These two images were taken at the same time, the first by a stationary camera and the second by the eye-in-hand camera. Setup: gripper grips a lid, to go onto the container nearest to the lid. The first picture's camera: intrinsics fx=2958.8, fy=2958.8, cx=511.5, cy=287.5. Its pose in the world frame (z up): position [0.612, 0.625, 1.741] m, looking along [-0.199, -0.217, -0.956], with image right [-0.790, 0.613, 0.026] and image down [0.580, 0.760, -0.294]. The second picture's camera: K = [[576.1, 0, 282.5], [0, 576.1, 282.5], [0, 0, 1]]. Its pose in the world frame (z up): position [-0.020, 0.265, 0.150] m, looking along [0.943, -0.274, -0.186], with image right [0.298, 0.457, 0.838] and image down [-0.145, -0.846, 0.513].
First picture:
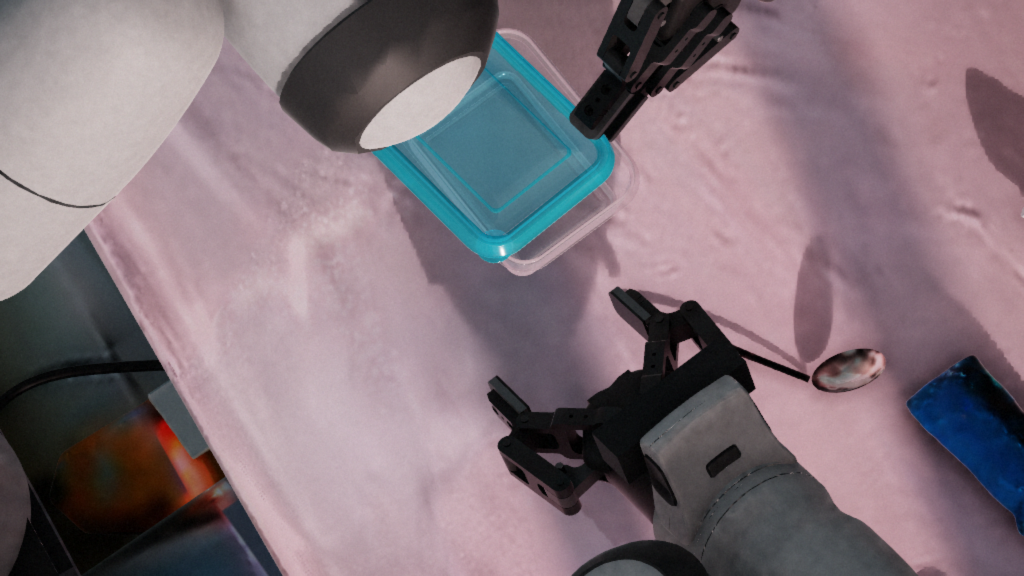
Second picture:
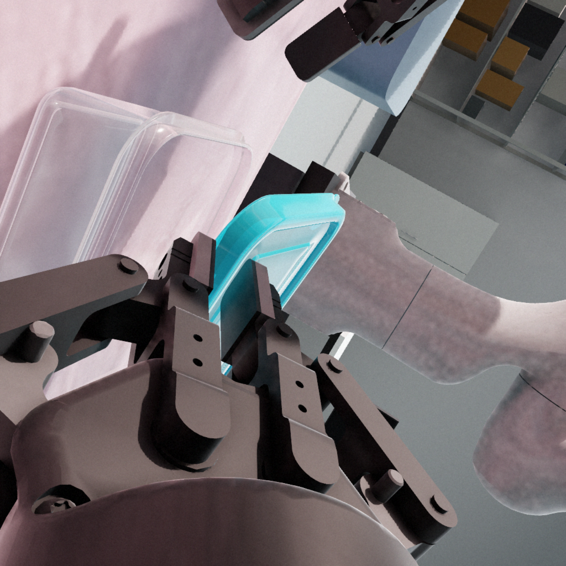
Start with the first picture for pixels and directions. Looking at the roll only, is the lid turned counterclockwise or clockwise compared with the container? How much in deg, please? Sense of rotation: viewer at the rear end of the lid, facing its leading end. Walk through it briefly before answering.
Across its leading end, its midline runs from (410, 190) to (547, 82)
Matched to the container, that would run from (405, 185) to (552, 87)
So it's rolled about 4° counterclockwise
Answer: counterclockwise, 4 deg
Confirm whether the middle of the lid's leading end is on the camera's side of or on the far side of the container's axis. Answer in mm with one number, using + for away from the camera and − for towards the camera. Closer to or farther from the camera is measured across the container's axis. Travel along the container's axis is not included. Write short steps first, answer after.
The first picture: leading end at (479, 136), container at (515, 144)
The second picture: leading end at (218, 319), container at (156, 277)
Let g be the gap along the axis, d the offset away from the first picture's camera, and s the offset to the right in the first picture
s ≈ -22.1 mm
In the first picture it looks 3.2 mm out along the axis: 0.34 g + 0.94 d + 0.02 s = 3.2
In the second picture it looks 34.4 mm out along the axis: 0.93 g - 0.12 d - 0.35 s = 34.4
Solving: g = 27.9 mm, d = -6.2 mm
Answer: -6.2
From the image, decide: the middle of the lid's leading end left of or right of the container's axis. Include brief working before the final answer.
Leading end at (479, 136), container at (515, 144)
Gap along the axis ≈ 28.0 mm
Pushed straight on, it lands at (478, 152)
Its miss has a component of 36.5 px left
Scale that way ≈ 1.65 px/mm
Offset = 36.5 / 1.65 = 22.1 mm
Answer: left
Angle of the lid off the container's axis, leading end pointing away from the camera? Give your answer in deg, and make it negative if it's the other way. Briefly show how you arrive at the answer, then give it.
Leading end at (479, 136)
10 mm back along its center line: (479, 127)
If it were straight, that would be at (479, 130)
The difference has a component of 2.6 px away from the camera
At about 1.59 px/mm, that's 2.6 / 1.59 = 1.6 mm
Its rear end leans asin(1.6 / 10) = 9° that way, so its leading end points towards the camera
Answer: -9
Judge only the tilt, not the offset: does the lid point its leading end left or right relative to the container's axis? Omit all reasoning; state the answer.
right
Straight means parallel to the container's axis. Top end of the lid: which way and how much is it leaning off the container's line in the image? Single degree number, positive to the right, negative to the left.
-2°
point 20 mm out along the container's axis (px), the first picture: (516, 133)
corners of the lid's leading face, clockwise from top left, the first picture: (330, 111), (467, 6), (630, 161), (492, 272)
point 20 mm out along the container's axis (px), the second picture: (193, 300)
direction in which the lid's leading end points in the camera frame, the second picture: [-0.74, -0.64, 0.23]
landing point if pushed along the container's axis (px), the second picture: (170, 288)
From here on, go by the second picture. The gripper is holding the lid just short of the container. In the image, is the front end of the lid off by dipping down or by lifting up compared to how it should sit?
up
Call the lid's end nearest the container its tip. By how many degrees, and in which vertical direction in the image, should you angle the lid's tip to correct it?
9° down
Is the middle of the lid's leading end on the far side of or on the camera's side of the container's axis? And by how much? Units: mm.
far side, 23.0 mm
